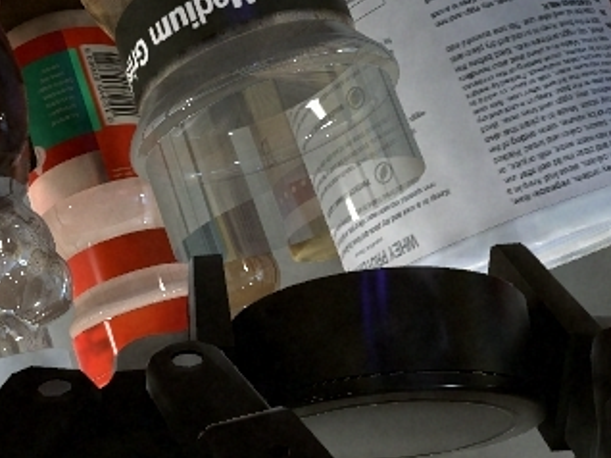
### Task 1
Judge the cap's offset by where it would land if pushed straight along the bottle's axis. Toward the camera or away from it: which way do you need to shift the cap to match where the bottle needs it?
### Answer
Toward

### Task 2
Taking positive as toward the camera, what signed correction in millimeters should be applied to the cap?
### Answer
+2.3 mm

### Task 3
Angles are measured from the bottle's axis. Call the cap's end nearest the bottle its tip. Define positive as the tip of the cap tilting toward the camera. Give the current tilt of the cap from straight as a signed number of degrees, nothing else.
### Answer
-16

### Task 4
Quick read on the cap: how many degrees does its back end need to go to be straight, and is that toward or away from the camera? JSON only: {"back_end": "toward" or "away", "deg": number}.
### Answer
{"back_end": "away", "deg": 16}

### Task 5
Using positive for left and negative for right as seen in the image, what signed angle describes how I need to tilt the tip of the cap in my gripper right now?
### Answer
13°

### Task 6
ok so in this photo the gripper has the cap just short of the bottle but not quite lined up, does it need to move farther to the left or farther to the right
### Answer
farther to the left

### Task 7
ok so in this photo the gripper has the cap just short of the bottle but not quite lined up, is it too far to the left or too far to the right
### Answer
too far to the right

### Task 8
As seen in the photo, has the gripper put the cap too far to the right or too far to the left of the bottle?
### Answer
It has put it too far to the right.
